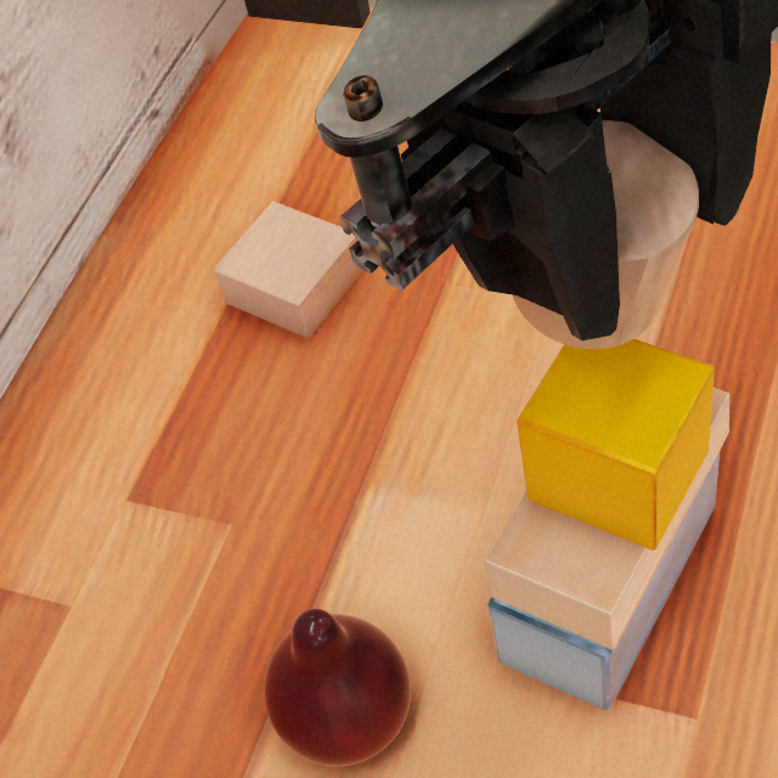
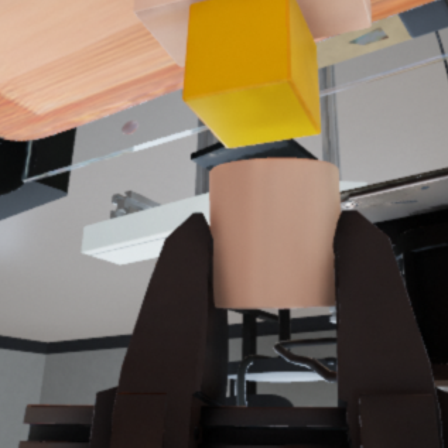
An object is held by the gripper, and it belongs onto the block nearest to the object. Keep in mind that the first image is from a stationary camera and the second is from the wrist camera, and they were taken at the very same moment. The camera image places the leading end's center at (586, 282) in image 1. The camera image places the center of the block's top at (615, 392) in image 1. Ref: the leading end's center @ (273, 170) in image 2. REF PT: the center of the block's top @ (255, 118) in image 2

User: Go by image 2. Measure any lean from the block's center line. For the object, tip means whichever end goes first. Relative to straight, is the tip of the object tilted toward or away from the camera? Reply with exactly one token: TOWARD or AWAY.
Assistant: TOWARD
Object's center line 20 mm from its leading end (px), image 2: (275, 258)

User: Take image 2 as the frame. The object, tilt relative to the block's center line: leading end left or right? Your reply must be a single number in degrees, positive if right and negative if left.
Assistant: -1
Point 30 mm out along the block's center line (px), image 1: (613, 290)

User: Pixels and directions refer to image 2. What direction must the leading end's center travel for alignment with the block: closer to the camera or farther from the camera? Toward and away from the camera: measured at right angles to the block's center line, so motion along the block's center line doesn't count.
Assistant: Farther

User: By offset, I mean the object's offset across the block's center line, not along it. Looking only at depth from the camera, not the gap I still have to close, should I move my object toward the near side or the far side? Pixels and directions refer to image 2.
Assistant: Toward the far side.
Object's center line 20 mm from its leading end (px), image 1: (603, 221)
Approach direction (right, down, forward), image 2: [0.00, -0.92, 0.40]
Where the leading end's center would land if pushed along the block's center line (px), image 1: (589, 347)
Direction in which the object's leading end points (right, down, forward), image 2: [-0.02, -0.99, 0.17]
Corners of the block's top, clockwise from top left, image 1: (578, 317), (716, 364), (656, 474), (514, 420)
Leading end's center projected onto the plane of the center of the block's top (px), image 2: (272, 95)
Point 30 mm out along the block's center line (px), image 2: (254, 229)

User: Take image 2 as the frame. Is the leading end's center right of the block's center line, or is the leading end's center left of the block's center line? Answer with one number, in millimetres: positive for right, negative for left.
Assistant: 4.4

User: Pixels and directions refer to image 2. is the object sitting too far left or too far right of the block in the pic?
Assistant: too far right
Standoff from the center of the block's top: 19.6 mm

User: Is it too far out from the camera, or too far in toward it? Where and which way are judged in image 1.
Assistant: Too far out from the camera, 11.3 mm.

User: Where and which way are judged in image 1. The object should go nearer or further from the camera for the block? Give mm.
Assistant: Nearer, 11.3 mm.
